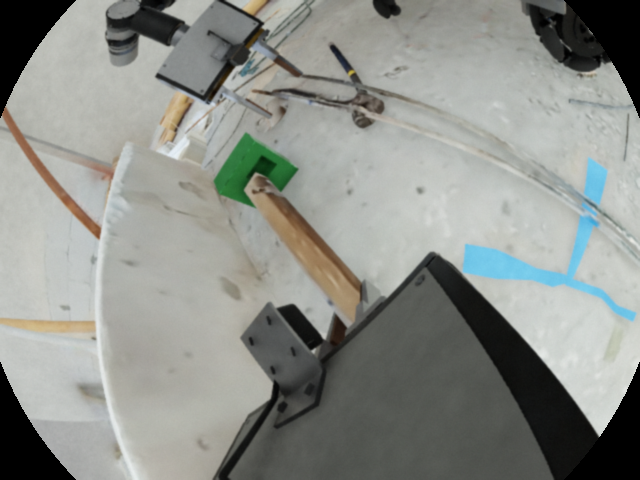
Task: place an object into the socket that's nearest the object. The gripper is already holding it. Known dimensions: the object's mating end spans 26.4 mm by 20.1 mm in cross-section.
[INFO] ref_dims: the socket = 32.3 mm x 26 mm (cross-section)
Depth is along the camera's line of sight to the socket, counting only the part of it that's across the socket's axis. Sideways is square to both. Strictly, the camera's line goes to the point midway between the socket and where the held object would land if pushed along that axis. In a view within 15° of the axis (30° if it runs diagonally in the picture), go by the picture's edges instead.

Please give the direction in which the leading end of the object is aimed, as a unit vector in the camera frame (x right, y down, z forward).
[-0.56, -0.67, 0.49]

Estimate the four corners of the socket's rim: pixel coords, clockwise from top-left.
[261, 155], [277, 164], [261, 185], [245, 177]

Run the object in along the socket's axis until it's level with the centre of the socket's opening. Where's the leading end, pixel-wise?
[254, 182]

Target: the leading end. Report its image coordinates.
[255, 183]

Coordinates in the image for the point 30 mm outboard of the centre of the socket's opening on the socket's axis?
[271, 182]

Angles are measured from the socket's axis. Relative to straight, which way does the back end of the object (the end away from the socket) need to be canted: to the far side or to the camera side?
Camera side

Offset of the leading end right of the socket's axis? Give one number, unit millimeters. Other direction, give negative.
-15.2

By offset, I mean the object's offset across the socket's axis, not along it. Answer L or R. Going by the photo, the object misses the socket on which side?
L

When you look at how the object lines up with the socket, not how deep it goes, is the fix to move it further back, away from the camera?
No

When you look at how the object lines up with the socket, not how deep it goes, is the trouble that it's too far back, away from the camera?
Yes

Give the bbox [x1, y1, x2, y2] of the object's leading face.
[243, 172, 267, 194]

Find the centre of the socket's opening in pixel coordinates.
[261, 170]
